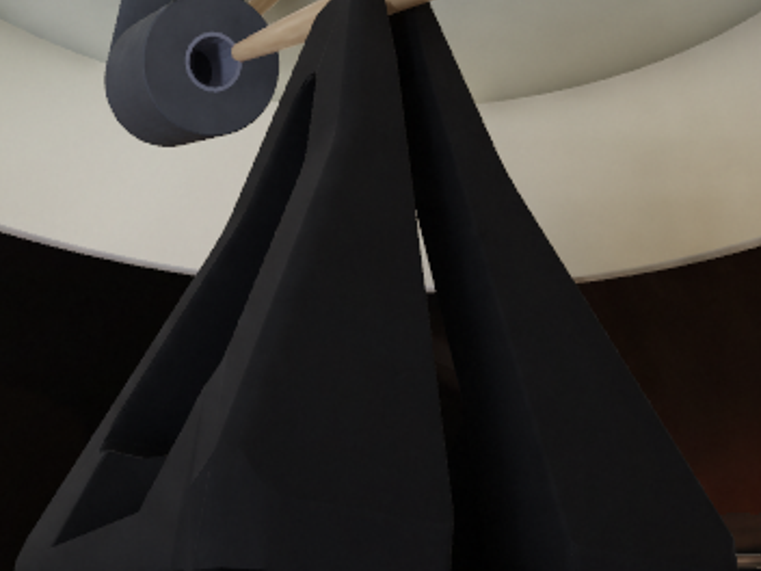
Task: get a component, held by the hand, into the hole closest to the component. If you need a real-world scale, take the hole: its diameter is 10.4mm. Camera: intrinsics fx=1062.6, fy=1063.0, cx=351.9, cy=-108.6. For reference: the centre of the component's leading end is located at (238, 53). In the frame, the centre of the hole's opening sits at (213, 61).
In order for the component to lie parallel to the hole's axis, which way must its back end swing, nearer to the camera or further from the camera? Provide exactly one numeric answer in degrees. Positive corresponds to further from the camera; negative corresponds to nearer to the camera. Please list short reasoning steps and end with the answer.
If it were straight, the component would be seen about 23° from end-on
It's seen about 19° from end-on
Its back end leans 23 - 19 = 4° nearer to the camera, so its leading end points further from the camera
=> 4
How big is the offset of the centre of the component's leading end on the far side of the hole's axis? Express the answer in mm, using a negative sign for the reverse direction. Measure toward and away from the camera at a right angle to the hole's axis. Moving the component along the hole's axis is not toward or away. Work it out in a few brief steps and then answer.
Leading end at (238, 53), hole at (213, 61)
Gap along the axis ≈ 12.5 mm
Pushed straight in, it lands at (215, 62)
Its miss has a component of 1.3 px further from the camera
Scale that way ≈ 4.63 px/mm
Offset = 1.3 / 4.63 = 0.3 mm
=> 0.3
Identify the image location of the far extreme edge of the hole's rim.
(235, 52)
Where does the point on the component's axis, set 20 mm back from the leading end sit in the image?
(272, 38)
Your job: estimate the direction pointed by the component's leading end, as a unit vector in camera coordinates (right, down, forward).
[-0.40, 0.26, 0.88]
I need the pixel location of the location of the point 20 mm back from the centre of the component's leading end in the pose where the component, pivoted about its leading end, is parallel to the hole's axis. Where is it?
(280, 36)
